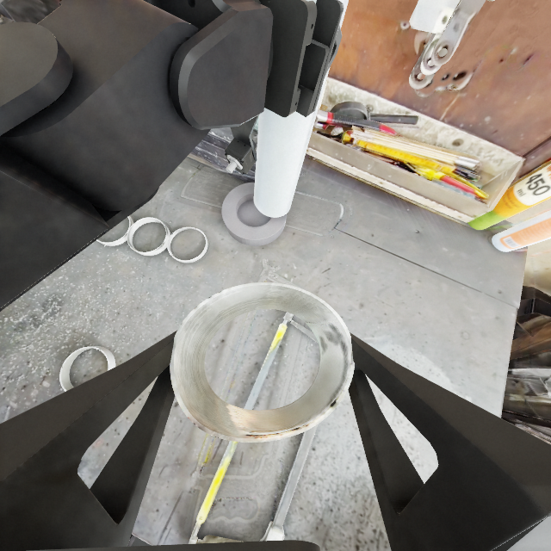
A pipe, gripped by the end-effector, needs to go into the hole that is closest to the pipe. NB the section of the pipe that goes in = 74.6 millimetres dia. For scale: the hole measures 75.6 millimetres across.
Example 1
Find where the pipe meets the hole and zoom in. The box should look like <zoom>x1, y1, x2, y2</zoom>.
<zoom>180, 70, 360, 250</zoom>
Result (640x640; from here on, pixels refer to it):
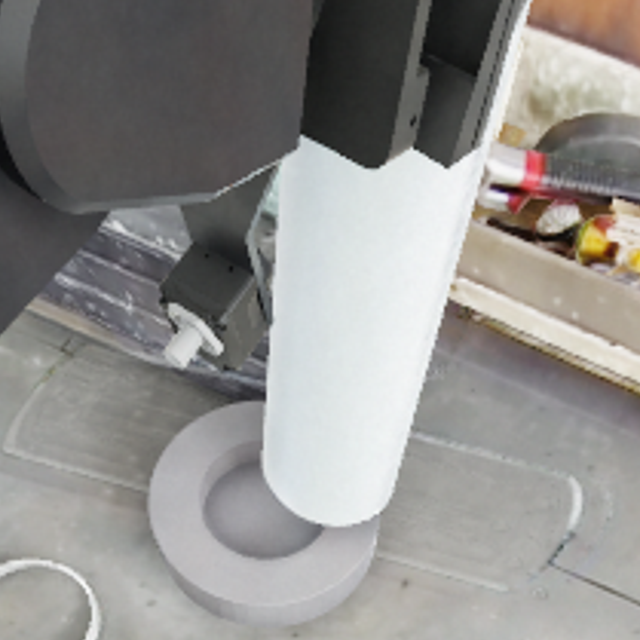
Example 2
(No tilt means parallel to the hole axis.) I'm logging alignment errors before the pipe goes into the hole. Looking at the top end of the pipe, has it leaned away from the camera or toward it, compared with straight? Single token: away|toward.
away
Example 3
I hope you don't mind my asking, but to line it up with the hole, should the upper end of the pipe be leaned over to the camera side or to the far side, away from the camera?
Camera side
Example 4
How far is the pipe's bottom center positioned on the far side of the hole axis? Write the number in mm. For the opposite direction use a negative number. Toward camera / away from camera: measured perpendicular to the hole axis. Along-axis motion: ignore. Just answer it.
11
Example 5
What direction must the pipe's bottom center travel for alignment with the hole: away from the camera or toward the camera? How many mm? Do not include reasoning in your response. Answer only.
toward, 11 mm
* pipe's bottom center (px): (328, 473)
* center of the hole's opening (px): (266, 498)
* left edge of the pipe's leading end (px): (261, 467)
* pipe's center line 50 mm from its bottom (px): (341, 398)
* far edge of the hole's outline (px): (267, 439)
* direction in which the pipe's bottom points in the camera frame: [-0.14, 0.44, 0.89]
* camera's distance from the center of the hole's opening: 44.8 cm
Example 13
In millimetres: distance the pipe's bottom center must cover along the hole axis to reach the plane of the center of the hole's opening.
Hard to tell from this far: probably 0 to 34 mm. A closer look would help.
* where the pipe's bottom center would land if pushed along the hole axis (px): (327, 482)
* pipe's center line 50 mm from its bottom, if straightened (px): (333, 413)
